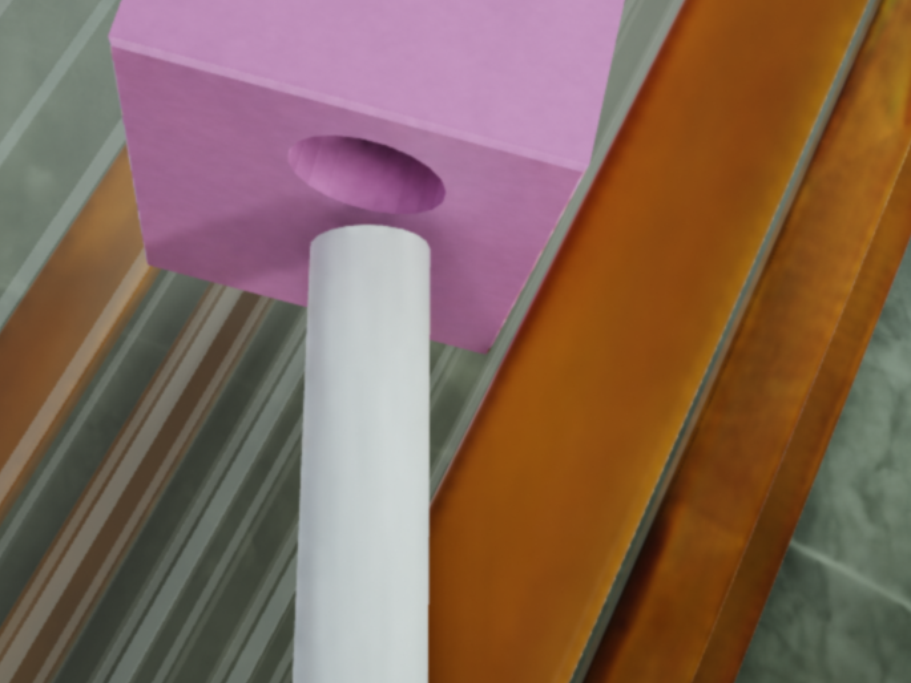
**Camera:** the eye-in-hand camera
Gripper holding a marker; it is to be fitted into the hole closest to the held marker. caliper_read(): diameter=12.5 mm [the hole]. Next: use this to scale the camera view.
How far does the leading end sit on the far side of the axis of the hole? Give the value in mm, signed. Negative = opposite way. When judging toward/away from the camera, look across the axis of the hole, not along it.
5.6
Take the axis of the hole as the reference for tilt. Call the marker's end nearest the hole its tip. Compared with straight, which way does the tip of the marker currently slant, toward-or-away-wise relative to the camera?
Away from the camera
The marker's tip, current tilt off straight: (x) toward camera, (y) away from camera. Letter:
y
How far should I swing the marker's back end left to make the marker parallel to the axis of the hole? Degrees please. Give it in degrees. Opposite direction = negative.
13
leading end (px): (370, 249)
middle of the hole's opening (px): (366, 176)
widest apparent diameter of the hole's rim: 163 px
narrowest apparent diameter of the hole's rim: 67 px
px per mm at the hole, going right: 13.0
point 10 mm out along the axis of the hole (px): (333, 294)
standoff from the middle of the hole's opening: 3.5 mm
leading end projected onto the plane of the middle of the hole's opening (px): (380, 210)
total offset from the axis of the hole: 5.8 mm
